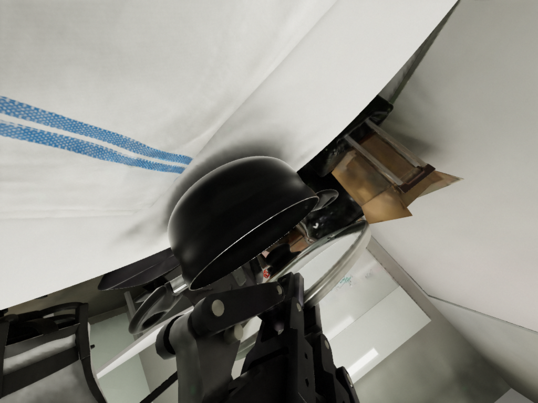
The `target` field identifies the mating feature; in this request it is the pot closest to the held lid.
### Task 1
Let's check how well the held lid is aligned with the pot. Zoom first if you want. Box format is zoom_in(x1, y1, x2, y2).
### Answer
zoom_in(110, 50, 410, 350)
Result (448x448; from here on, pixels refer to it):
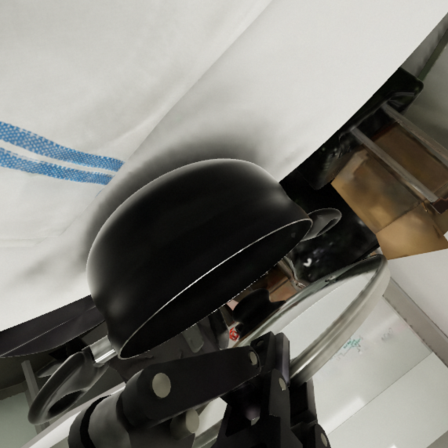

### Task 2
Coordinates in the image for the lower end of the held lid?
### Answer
[245, 297]

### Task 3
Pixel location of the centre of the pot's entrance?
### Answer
[227, 288]

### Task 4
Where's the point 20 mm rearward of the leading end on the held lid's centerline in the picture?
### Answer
[257, 313]

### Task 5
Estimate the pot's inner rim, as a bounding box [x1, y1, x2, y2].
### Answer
[120, 219, 310, 356]

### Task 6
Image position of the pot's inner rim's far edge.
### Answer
[234, 296]

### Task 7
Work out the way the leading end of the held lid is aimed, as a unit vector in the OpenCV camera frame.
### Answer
[-0.61, -0.73, 0.31]

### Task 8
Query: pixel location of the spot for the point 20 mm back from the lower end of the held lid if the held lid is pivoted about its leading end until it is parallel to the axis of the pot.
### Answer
[256, 314]

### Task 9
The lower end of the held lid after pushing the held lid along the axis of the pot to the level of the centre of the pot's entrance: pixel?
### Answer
[233, 280]

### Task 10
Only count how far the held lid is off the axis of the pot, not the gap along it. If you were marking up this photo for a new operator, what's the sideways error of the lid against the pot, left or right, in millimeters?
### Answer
Right, 10.7 mm

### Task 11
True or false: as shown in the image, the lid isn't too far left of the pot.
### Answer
True

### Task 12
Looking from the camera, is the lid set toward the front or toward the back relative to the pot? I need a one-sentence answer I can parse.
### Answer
It is set toward the front.

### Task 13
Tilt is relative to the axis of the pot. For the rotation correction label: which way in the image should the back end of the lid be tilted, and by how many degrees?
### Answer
Left, 3°

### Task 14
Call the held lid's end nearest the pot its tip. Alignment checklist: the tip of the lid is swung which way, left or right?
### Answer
left
